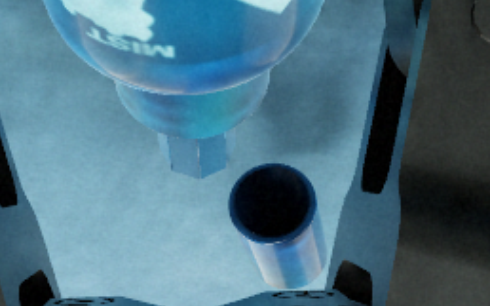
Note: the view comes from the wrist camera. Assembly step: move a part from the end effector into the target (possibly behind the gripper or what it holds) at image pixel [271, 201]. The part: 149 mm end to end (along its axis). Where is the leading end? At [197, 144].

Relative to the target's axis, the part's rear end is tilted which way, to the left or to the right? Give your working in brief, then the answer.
Leading end at [197, 144]
30 mm back along its center line: [189, 51]
If it were straight, that would be at [159, 52]
The difference has a component of 29.0 px to the right
At about 6.3 px/mm, that's 29.0 / 6.3 = 4.6 mm
Its rear end leans asin(4.6 / 30) = 9° that way, so its leading end points to the left
So: right
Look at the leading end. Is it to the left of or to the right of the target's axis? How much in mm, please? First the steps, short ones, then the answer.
Leading end at [197, 144], target at [271, 201]
Gap along the axis ≈ 30.9 mm
Pushed straight in, it lands at [228, 220]
Its miss has a component of 46.7 px to the left
Scale that way ≈ 4.96 px/mm
Offset = 46.7 / 4.96 = 9.4 mm
So: 9.4 mm left
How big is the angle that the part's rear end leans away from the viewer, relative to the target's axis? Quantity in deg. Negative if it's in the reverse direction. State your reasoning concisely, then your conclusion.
Leading end at [197, 144]
30 mm back along its center line: [189, 51]
If it were straight, that would be at [159, 52]
The difference has a component of 8.8 px toward the viewer
At about 5.1 px/mm, that's 8.8 / 5.1 = 1.7 mm
Its rear end leans asin(1.7 / 30) = 3° that way, so its leading end points away from the viewer
So: -3
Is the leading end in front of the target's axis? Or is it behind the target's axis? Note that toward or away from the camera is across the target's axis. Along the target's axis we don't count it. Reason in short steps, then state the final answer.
Leading end at [197, 144], target at [271, 201]
Gap along the axis ≈ 30.9 mm
Pushed straight in, it lands at [228, 220]
Its miss has a component of 3.4 px toward the viewer
Scale that way ≈ 4.58 px/mm
Offset = 3.4 / 4.58 = 0.7 mm
So: in front
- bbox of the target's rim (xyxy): [234, 167, 308, 236]
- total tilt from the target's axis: 9°
